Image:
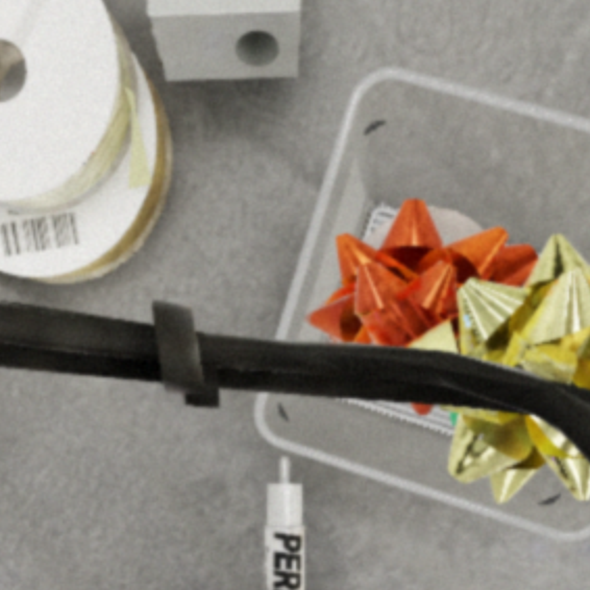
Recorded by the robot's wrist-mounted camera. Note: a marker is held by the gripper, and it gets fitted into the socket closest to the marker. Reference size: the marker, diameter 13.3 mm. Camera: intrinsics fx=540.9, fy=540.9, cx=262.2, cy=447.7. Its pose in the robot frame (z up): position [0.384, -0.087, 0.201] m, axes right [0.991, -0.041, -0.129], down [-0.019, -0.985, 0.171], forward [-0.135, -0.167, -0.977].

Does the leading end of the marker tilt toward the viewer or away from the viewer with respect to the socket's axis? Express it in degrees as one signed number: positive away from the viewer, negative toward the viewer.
0

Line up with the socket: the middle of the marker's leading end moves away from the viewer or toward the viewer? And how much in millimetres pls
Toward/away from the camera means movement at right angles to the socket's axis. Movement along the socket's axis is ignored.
Toward, 12.2 mm

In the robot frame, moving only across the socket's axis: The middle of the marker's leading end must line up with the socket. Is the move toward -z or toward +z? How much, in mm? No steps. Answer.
+z, 12.6 mm

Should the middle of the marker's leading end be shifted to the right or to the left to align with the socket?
Left

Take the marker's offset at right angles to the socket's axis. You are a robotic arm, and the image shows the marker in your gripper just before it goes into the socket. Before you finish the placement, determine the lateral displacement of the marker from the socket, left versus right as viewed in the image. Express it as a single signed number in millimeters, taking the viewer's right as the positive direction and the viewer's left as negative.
+7.6 mm

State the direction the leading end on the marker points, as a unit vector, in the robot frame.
[0.02, 0.97, -0.25]

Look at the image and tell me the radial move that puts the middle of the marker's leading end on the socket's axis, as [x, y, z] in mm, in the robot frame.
[-6.2, 3.2, 12.6]

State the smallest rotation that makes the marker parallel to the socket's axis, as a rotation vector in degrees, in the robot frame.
[0, 0, 1]

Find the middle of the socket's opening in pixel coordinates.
x=257, y=49

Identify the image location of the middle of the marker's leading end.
x=285, y=456

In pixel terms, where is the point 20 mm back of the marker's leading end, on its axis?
x=284, y=519

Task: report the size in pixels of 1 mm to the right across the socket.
3.1

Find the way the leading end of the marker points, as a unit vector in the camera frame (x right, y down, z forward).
[0.01, -1.00, 0.08]

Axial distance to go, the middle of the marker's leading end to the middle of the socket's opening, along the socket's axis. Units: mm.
128.8 mm

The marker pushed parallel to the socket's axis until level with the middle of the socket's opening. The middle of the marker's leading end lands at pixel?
x=280, y=78

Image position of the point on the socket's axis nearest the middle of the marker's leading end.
x=260, y=454

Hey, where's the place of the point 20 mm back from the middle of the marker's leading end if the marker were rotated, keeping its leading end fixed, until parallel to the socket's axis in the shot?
x=285, y=519
